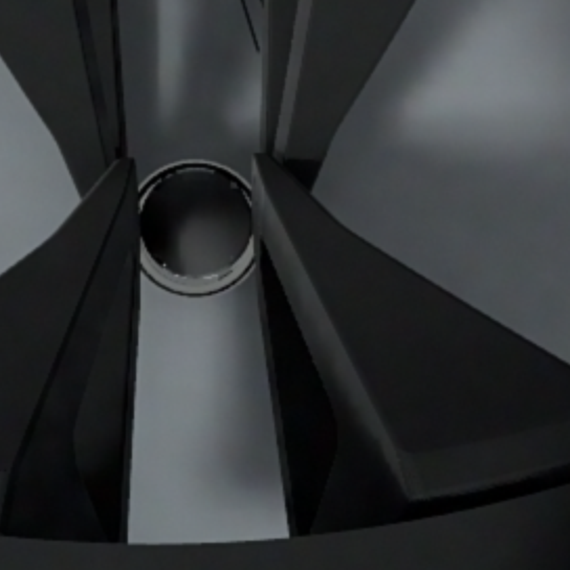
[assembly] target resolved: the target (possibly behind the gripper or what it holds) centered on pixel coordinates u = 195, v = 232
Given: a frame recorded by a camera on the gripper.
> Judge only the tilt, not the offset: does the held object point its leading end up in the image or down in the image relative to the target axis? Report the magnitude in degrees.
Hard to tell from this view: somewhere between 8° up and 23° down. I'd look again from closer, or from another side.
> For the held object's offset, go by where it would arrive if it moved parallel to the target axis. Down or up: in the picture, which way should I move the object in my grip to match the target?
down
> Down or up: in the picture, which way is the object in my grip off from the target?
up
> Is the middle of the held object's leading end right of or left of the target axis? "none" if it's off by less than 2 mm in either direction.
none
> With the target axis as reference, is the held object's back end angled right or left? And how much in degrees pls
Hard to tell from this view: somewhere between 24° left and 7° right. A closer look or another angle would help.
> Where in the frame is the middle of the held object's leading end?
(196, 224)
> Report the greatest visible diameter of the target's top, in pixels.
127 px
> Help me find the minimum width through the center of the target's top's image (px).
124 px
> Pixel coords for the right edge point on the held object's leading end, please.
(251, 223)
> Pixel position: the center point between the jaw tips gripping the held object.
(194, 183)
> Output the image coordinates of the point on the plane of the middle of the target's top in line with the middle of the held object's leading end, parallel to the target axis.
(195, 220)
